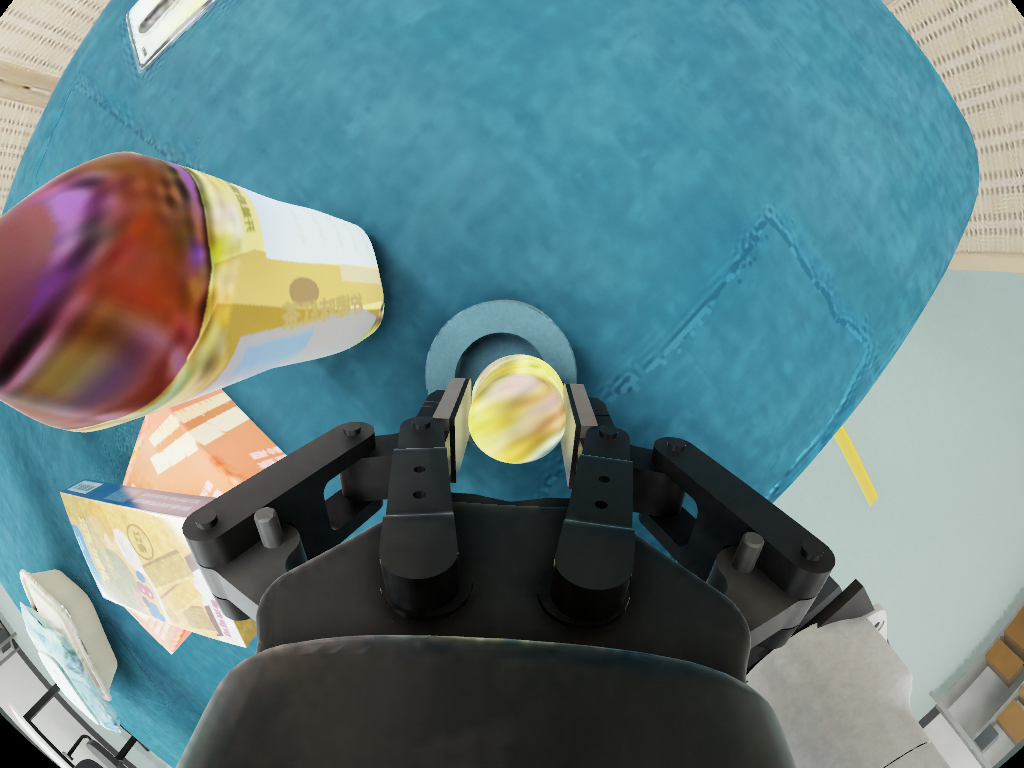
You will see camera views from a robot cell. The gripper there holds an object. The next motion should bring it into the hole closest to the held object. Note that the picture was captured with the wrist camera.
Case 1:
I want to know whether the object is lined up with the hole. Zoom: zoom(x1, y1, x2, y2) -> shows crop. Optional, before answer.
zoom(380, 250, 590, 460)
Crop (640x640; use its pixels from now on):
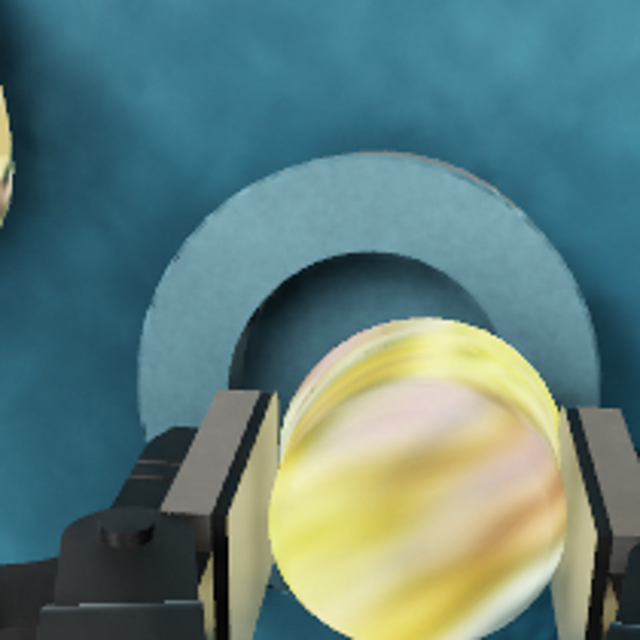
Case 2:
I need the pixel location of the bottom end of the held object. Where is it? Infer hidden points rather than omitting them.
(420, 449)
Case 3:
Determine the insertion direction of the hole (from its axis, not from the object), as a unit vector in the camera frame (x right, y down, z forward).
[0.03, -0.21, 0.98]
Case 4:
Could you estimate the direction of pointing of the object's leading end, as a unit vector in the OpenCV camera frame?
[0.04, -0.36, 0.93]
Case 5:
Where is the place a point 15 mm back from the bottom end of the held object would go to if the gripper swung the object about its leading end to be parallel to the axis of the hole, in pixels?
(417, 480)
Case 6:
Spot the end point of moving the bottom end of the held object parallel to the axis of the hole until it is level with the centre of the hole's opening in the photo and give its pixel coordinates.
(423, 413)
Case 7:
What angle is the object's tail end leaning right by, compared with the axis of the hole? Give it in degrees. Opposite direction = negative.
0
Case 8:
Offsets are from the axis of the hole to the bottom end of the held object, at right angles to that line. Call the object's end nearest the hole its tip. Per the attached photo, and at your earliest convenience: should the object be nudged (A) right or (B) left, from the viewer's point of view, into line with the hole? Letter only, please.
B
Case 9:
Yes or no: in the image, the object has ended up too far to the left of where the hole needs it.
No
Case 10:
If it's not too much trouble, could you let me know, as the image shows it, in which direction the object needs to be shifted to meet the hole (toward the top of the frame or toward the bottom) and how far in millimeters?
Toward the top of the frame, 3.2 mm
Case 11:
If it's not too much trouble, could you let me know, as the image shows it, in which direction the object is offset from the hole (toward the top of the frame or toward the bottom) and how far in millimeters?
Toward the bottom of the frame, 3.2 mm
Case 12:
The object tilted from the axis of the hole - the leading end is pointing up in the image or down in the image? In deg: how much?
9 degrees up
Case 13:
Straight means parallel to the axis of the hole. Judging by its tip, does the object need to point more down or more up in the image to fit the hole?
down
